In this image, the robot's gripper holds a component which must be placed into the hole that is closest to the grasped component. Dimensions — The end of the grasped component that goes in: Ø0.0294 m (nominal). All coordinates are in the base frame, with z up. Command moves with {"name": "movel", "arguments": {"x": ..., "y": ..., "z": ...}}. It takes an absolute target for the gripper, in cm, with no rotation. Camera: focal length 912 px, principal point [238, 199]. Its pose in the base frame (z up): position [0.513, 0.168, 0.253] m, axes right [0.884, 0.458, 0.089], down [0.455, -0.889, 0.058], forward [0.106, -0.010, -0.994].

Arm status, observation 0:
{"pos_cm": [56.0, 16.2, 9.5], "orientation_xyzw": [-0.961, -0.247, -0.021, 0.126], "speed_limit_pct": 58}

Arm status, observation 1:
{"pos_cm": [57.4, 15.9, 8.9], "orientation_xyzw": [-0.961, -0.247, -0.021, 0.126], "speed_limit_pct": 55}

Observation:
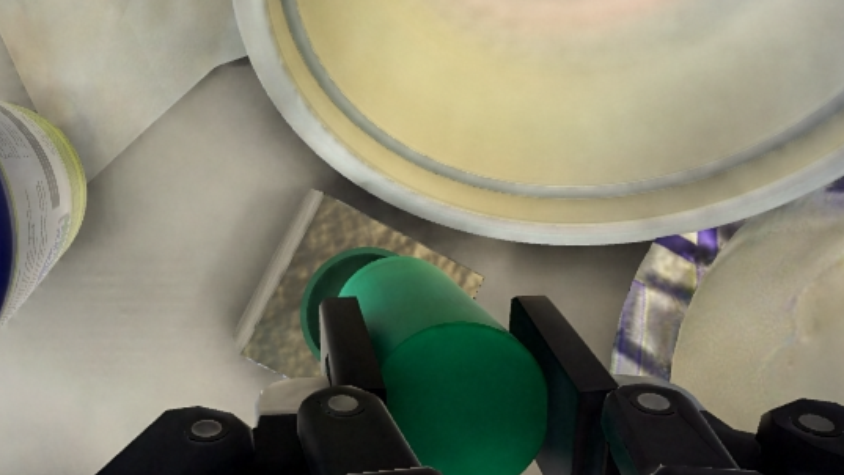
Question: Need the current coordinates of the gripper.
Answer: [57.4, 15.9, 8.9]
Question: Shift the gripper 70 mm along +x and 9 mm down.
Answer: {"name": "movel", "arguments": {"x": 64.4, "y": 15.9, "z": 8.0}}
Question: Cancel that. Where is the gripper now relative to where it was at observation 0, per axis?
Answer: [1.4, -0.3, -0.6]
